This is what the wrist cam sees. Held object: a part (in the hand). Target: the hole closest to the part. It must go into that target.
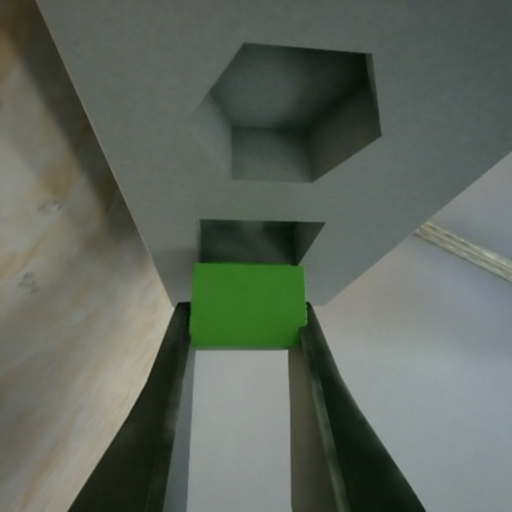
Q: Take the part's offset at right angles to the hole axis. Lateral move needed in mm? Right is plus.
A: 3.2 mm
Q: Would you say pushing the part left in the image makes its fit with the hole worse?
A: Yes
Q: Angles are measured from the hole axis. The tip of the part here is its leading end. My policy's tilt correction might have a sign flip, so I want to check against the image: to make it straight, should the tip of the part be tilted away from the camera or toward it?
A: The tip should be tilted away from the camera.
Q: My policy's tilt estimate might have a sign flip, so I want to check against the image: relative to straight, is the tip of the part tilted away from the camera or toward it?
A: The tip is tilted toward the camera.
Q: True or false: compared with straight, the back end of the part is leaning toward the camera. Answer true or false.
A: false
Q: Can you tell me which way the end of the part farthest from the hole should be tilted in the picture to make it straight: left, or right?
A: Right
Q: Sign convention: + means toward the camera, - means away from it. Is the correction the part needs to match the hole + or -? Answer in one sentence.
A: The correction is +.
